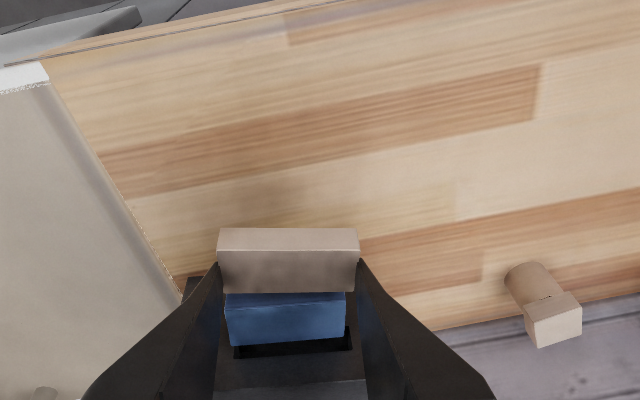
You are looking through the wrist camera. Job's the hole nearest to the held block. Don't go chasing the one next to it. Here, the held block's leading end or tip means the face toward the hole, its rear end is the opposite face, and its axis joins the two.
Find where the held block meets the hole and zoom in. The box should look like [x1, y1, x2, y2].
[190, 180, 400, 390]
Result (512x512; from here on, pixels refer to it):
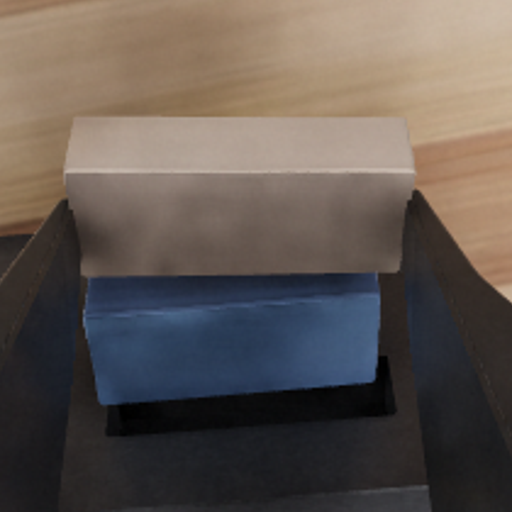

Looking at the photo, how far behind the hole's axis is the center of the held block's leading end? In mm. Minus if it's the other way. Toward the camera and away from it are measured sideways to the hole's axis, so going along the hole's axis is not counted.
3.3

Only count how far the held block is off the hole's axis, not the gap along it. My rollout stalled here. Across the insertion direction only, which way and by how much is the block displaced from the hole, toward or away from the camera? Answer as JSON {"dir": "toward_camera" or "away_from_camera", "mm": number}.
{"dir": "away_from_camera", "mm": 3.3}

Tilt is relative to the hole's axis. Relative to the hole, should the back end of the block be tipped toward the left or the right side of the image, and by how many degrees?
Toward the left side, 2.7 degrees

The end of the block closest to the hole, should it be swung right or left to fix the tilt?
It should be swung right.

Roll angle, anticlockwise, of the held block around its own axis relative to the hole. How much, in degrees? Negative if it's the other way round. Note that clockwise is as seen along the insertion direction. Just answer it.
-1.4

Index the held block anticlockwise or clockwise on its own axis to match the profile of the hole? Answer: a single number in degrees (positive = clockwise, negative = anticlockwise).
-1.4

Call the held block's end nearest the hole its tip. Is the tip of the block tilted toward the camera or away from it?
away

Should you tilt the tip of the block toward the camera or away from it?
toward

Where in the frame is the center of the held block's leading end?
x=242, y=247

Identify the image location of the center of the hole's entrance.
x=251, y=394

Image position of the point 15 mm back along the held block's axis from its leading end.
x=242, y=194

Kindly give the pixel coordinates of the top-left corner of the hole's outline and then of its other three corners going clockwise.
x=111, y=374, x=387, y=355, x=397, y=415, x=104, y=437

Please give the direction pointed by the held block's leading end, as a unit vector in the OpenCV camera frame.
[-0.05, 0.77, 0.64]

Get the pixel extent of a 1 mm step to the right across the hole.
4.7

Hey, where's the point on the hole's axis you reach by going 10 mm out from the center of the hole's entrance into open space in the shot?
x=249, y=365

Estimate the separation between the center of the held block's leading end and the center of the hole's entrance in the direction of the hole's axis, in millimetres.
41.4 mm

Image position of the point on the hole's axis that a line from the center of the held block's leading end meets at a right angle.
x=241, y=260

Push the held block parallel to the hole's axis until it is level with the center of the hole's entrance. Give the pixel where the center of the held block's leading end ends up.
x=252, y=381
